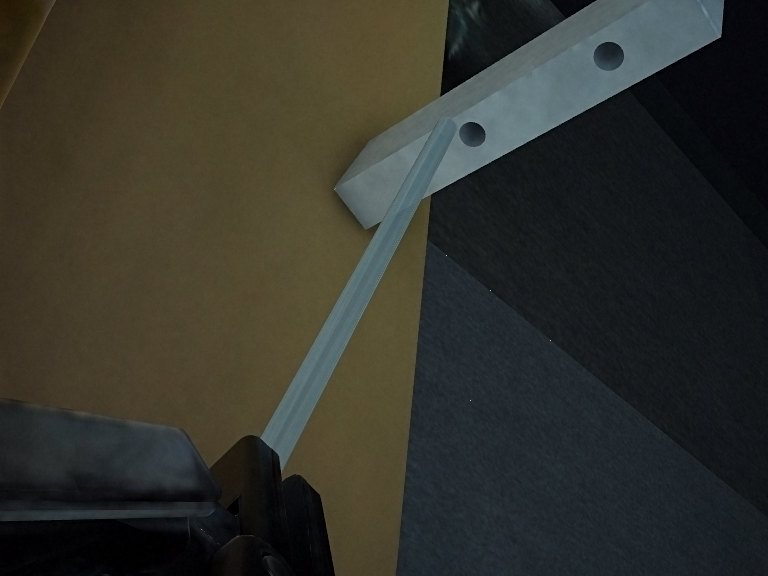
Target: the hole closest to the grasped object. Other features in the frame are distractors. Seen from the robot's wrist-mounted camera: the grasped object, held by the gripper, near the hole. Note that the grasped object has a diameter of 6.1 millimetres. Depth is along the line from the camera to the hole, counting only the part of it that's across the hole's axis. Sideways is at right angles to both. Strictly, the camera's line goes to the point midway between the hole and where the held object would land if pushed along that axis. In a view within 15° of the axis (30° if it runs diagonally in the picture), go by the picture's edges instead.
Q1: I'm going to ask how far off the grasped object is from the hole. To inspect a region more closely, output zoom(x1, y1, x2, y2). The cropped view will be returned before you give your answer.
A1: zoom(390, 70, 510, 190)
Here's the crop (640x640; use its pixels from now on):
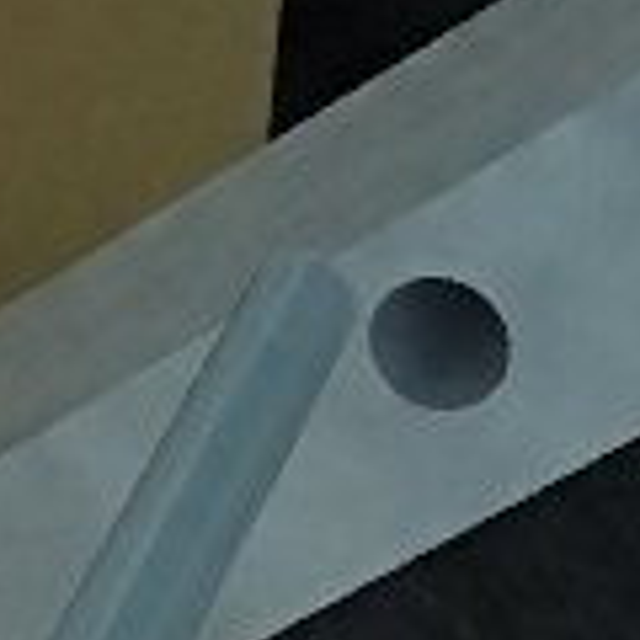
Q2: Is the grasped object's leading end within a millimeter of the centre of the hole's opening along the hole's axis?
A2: No
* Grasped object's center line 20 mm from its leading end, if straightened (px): [201, 466]
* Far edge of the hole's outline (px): [405, 399]
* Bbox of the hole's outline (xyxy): [369, 277, 509, 409]
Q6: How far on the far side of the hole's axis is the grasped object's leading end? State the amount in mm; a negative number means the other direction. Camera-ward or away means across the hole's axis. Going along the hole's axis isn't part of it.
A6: -2
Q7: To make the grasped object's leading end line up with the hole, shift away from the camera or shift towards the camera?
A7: Away
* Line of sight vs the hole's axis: 29°
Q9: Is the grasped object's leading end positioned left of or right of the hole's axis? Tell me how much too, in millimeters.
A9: 8 mm left
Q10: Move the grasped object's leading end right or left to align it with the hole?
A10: Right
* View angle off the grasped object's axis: 29°
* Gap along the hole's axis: 7 mm
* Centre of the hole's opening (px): [439, 344]
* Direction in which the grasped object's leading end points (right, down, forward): [0.29, -0.57, 0.77]
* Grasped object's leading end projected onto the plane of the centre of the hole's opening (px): [335, 252]
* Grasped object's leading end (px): [303, 303]
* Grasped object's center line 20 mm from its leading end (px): [213, 470]
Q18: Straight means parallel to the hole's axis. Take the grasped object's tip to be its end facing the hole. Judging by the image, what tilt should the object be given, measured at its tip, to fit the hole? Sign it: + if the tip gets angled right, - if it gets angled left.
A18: 2°
